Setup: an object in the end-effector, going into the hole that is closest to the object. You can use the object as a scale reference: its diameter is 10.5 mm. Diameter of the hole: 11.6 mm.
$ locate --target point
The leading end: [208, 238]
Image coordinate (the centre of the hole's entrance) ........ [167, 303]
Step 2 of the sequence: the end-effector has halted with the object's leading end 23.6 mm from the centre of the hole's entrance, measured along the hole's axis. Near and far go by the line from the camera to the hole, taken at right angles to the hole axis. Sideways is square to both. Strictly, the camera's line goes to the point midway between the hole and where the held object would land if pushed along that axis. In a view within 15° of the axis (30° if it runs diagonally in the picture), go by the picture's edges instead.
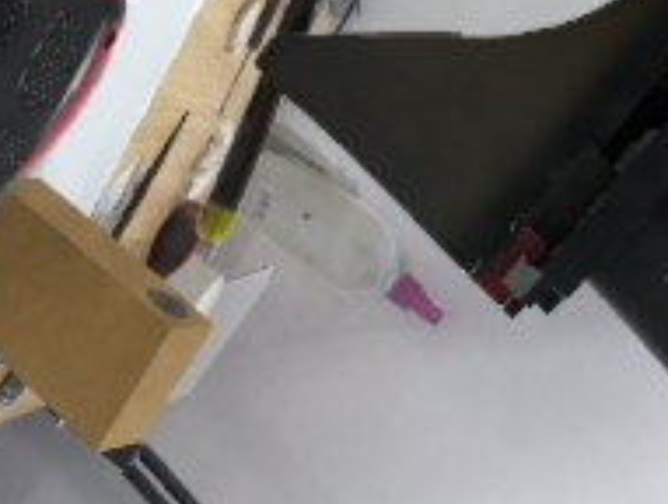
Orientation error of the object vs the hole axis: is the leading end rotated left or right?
right
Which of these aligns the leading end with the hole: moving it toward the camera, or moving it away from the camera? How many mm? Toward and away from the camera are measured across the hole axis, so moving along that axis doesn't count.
Can't tell exactly from this view: somewhere between 7.0 mm toward and 6.0 mm away. A closer look or another angle would help.
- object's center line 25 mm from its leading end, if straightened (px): [247, 169]
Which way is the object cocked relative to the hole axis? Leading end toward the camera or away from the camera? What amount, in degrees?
6° toward
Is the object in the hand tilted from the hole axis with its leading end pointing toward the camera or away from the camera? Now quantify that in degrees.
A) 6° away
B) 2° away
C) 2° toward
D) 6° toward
D
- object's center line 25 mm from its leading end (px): [239, 162]
